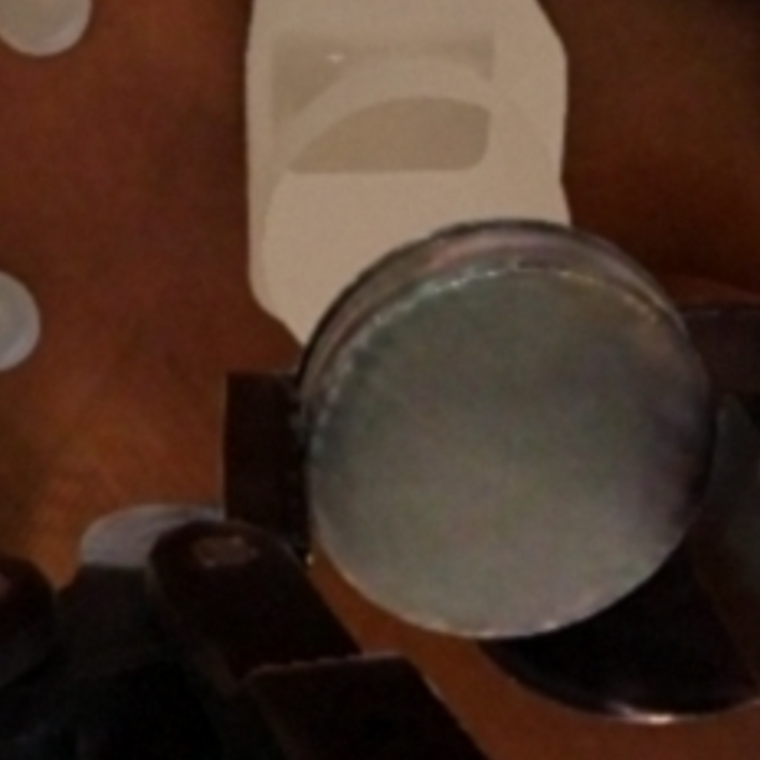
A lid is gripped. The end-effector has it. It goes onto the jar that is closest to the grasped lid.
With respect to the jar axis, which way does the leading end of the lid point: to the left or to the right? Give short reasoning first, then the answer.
Leading end at x=490, y=414
10 mm back along its center line: x=506, y=455
If it were straight, that would be at x=501, y=460
The difference has a component of 6.3 px to the right
At about 9.99 px/mm, that's 6.3 / 9.99 = 0.6 mm
Its rear end leans asin(0.6 / 10) = 3° that way, so its leading end points to the left
Answer: left
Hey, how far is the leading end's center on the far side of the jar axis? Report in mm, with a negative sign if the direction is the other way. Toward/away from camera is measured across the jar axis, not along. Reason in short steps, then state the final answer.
Leading end at x=490, y=414, jar at x=415, y=248
Gap along the axis ≈ 31.7 mm
Pushed straight on, it lands at x=461, y=294
Its miss has a component of 56.0 px further from the camera
Scale that way ≈ 7.44 px/mm
Offset = 56.0 / 7.44 = 7.5 mm
Answer: +7.5
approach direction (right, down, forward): [0.04, -0.48, 0.88]
